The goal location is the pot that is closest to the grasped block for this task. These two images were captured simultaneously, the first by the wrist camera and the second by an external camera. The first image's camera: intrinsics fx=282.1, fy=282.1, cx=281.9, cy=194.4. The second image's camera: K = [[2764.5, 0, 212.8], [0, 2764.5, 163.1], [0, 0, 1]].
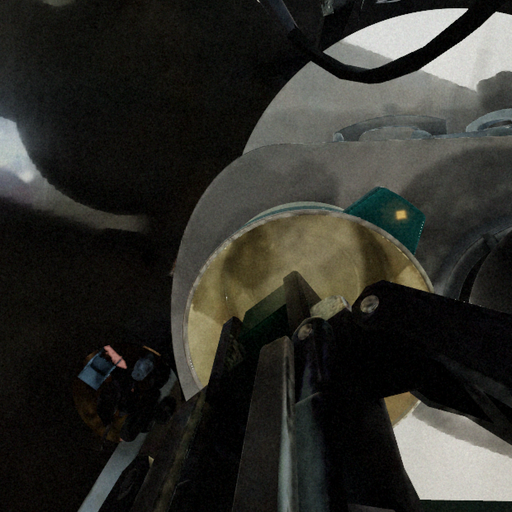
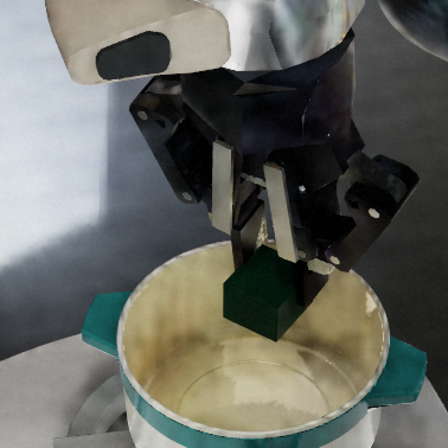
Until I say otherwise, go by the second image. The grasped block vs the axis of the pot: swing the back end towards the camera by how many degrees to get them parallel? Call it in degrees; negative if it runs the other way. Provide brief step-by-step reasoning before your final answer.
Leading end at [268, 309]
20 mm back along its center line: [268, 278]
If it were straight, that would be at [268, 278]
The difference has a component of 0.0 px away from the camera
At about 1.54 px/mm, that's 0.0 / 1.54 = 0.0 mm
Its back end leans asin(0.0 / 20) = 0° that way
=> 0
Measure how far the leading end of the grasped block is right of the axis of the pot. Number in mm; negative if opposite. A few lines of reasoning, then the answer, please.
Leading end at [268, 309], pot at [253, 332]
Gap along the axis ≈ 2.4 mm
Pushed straight in, it lands at [268, 313]
Its miss has a component of 15.1 px right
Scale that way ≈ 2.17 px/mm
Offset = 15.1 / 2.17 = 7.0 mm
=> 7.0
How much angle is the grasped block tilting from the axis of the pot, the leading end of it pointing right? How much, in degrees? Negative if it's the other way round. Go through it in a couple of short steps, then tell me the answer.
Leading end at [268, 309]
20 mm back along its center line: [268, 278]
If it were straight, that would be at [268, 278]
The difference has a component of 0.7 px right
At about 2.19 px/mm, that's 0.7 / 2.19 = 0.3 mm
Its back end leans asin(0.3 / 20) = 1° that way, so its leading end points left
=> -1
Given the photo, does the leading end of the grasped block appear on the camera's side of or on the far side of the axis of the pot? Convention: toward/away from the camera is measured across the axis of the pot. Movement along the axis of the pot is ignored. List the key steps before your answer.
The second image: leading end at [268, 309], pot at [253, 332]
The first image: leading end at [290, 320], pot at [310, 338]
Let g be the gap along the axis, d the offset away from the second image's camera, and s the offset to the right in the second image
s ≈ 7.0 mm
In the second image it looks 10.6 mm out along the axis: 0.7 g + 0.72 d = 10.6
In the first image it looks -8.4 mm out along the axis: 0.55 g - 0.35 d - 0.76 s = -8.4
Solving: g = 2.3 mm, d = 12.5 mm
=> far side
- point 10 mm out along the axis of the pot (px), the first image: [312, 352]
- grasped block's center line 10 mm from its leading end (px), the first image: [290, 332]
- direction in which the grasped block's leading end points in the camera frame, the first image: [0.03, -0.10, 0.99]
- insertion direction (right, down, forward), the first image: [0.04, -0.11, 0.99]
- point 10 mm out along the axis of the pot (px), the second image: [253, 317]
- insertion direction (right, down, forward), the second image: [0.02, 0.74, 0.67]
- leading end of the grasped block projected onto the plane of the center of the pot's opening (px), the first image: [290, 317]
